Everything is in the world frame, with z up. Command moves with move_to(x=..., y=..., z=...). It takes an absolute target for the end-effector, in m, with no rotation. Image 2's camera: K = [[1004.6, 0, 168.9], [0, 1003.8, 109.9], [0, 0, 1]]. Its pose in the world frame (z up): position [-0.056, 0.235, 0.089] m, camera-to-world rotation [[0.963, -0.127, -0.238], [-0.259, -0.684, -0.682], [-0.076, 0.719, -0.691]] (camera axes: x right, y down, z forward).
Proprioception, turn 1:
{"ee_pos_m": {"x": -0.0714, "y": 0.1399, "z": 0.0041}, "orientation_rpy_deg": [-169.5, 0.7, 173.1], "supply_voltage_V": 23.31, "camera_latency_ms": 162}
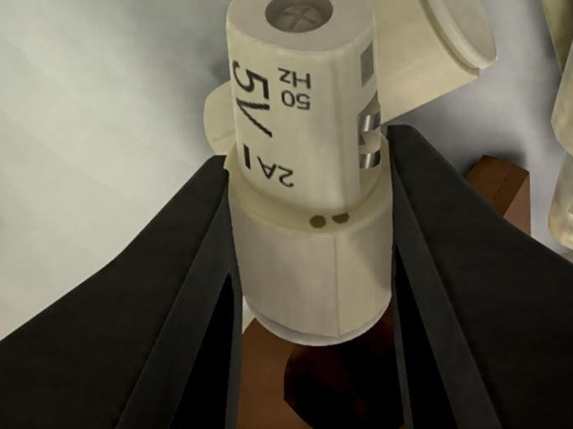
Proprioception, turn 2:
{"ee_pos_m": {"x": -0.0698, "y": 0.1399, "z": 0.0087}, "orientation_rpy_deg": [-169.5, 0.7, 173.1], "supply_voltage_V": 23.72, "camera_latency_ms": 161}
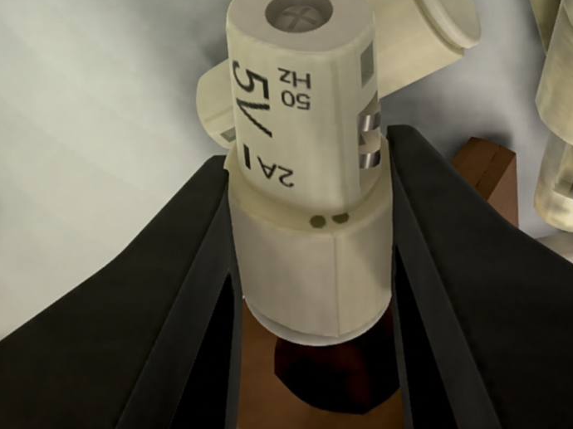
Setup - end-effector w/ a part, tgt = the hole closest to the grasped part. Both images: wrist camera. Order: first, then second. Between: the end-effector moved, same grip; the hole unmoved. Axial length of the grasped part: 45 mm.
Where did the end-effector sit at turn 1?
{"x": -0.0714, "y": 0.1399, "z": 0.0041}
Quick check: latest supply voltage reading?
23.72 V
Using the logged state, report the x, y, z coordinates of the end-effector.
{"x": -0.0698, "y": 0.1399, "z": 0.0087}
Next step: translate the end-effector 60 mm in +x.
move_to(x=-0.0098, y=0.1399, z=0.0087)
